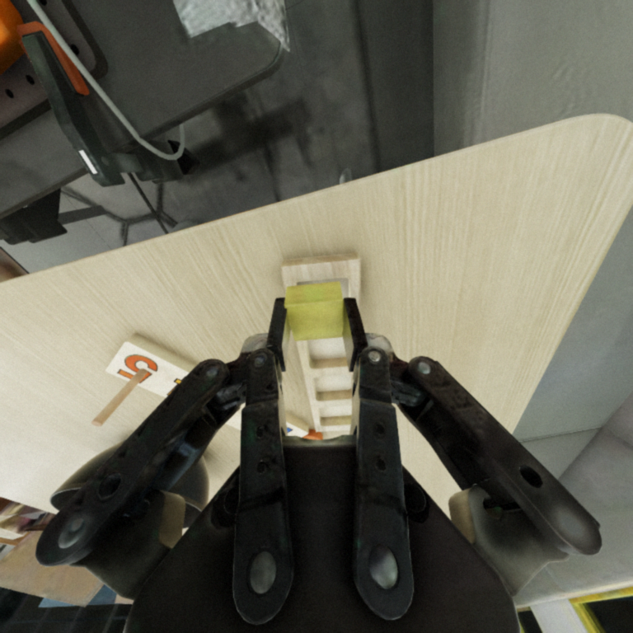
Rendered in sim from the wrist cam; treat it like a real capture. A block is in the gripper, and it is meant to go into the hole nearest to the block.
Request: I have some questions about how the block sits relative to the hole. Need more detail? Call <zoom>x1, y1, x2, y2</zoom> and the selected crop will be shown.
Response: <zoom>230, 200, 400, 370</zoom>
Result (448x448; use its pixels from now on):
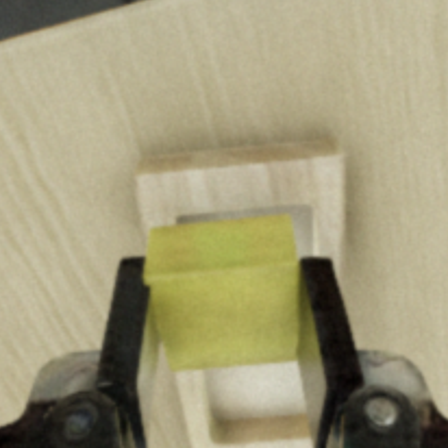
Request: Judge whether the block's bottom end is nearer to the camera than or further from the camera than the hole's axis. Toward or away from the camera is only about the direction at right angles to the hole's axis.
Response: Nearer
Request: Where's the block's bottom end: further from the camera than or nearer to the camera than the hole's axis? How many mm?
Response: 14 mm nearer
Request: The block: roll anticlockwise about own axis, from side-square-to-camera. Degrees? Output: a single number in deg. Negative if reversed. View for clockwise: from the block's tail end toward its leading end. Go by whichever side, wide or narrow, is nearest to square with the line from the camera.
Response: 6
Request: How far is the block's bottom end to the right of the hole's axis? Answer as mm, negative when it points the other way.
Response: -6
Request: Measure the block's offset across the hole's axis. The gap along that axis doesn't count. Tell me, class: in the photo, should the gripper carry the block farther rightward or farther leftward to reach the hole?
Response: It should carry it farther rightward.
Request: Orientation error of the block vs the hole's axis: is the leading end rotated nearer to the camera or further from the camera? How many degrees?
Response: 10 degrees nearer
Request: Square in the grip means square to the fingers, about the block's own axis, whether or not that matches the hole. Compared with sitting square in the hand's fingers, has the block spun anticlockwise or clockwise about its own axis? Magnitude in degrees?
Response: 7 degrees anticlockwise
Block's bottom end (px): (227, 270)
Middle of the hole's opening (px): (248, 272)
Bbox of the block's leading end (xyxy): [148, 210, 295, 321]
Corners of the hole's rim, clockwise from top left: (167, 217), (318, 202), (320, 321), (188, 332)
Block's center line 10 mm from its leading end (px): (227, 300)
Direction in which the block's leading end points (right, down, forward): [-0.02, -0.71, 0.71]
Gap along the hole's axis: 22 mm
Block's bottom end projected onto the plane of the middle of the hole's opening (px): (226, 228)
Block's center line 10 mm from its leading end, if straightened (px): (227, 294)
